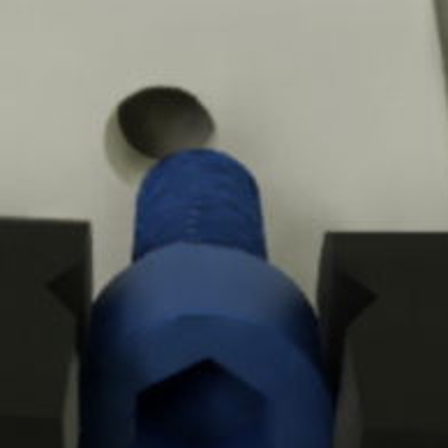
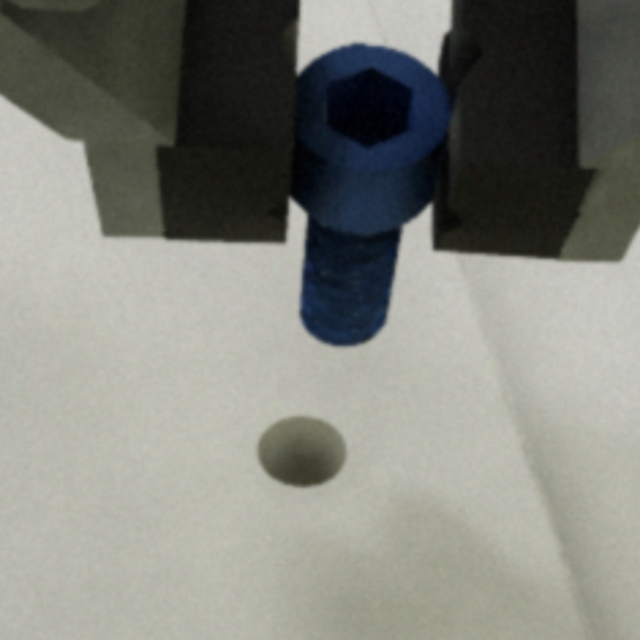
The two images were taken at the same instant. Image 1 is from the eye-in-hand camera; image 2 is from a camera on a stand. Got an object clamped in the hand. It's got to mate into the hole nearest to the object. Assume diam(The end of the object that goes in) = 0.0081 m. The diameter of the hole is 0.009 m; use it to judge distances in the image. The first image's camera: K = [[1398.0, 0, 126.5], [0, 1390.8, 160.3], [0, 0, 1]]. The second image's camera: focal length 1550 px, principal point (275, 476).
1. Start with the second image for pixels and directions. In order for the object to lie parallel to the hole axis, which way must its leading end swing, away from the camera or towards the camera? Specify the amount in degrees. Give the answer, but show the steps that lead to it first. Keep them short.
If it were straight, the object would be seen about 43° from end-on
It's seen about 34° from end-on
Its back end leans 43 - 34 = 9° towards the camera, so its leading end points away from the camera
=> 9° towards
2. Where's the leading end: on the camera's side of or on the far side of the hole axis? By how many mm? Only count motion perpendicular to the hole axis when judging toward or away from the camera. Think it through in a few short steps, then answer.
Leading end at (343, 310), hole at (302, 450)
Gap along the axis ≈ 21.0 mm
Pushed straight in, it lands at (334, 449)
Its miss has a component of 2.1 px away from the camera
Scale that way ≈ 7.7 px/mm
Offset = 2.1 / 7.7 = 0.3 mm
=> 0.3 mm to the far side
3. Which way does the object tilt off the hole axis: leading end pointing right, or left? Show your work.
Leading end at (343, 310)
20 mm back along its center line: (360, 172)
If it were straight, that would be at (354, 143)
The difference has a component of 7.4 px right
At about 12.35 px/mm, that's 7.4 / 12.35 = 0.6 mm
Its back end leans asin(0.6 / 20) = 2° that way, so its leading end points left
=> Left
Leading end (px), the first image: (198, 201)
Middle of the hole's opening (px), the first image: (161, 141)
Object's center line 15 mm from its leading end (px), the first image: (200, 305)
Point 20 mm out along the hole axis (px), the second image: (307, 318)
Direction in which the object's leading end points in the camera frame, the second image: [-0.03, 0.46, 0.89]
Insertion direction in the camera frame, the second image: [-0.01, 0.60, 0.80]
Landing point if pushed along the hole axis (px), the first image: (201, 140)
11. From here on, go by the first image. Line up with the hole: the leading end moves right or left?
Left
